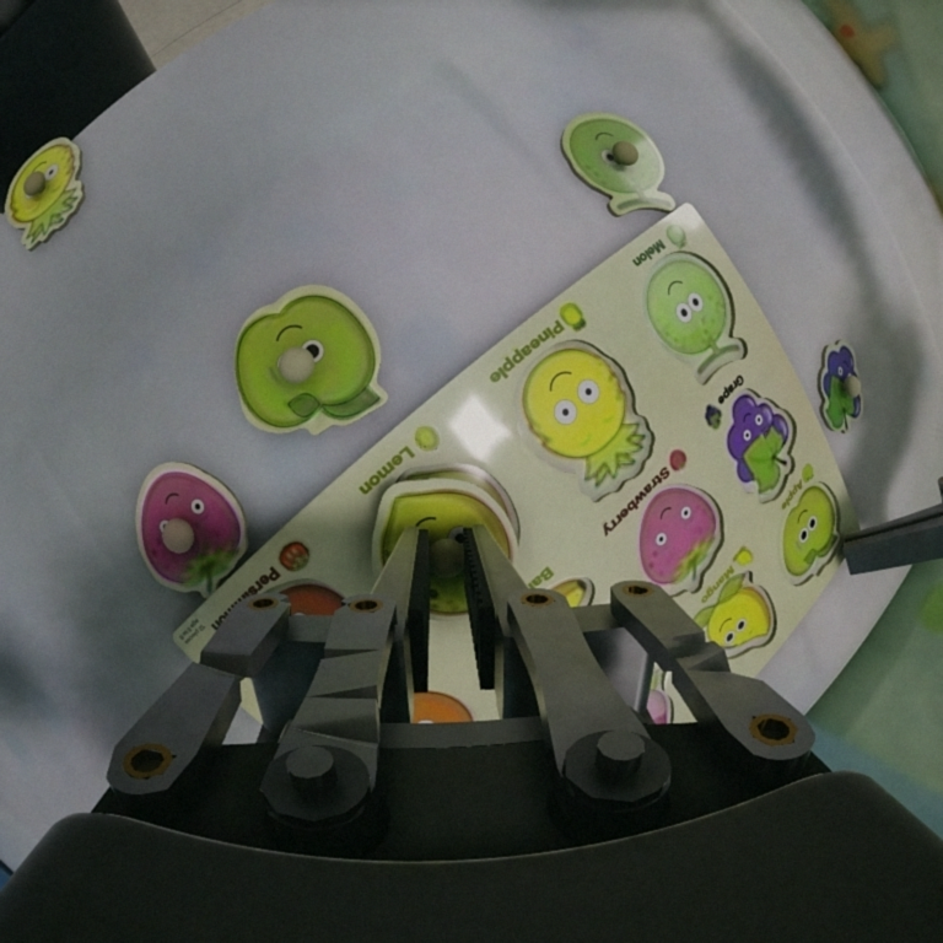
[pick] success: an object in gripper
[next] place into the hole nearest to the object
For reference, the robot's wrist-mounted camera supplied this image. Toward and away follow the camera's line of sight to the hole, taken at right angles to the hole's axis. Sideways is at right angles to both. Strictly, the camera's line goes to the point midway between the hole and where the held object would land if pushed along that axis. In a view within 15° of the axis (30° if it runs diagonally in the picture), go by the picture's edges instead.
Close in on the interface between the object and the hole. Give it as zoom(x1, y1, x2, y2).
zoom(240, 370, 570, 700)
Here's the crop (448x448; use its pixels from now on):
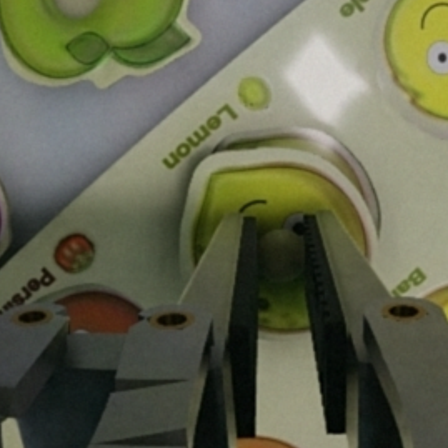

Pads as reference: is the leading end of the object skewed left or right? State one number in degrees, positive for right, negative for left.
0

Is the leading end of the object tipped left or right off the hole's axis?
right

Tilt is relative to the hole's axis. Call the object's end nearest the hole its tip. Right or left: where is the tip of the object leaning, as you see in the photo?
right
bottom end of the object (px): (279, 245)
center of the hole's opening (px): (291, 223)
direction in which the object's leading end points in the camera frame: [-0.08, -0.11, 0.99]
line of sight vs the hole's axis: 15°
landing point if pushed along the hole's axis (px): (273, 234)
